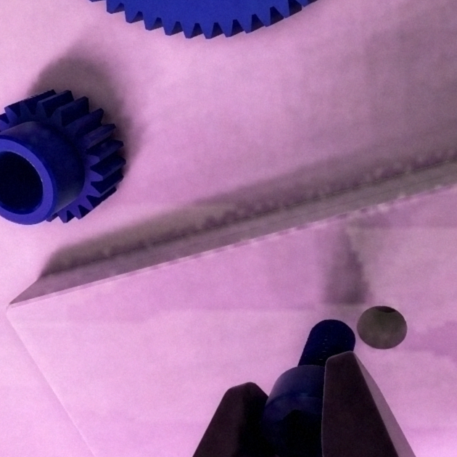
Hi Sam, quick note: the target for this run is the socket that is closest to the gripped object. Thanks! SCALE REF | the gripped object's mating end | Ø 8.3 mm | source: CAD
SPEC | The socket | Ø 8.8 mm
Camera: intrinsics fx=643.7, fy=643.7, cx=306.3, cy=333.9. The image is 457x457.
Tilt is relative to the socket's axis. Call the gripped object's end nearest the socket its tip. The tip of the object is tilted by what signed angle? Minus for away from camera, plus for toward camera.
-4°

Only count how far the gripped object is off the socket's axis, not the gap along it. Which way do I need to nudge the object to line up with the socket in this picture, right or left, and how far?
Right, 8.2 mm

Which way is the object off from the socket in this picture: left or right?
left

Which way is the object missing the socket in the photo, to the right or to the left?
It's missing it to the left.
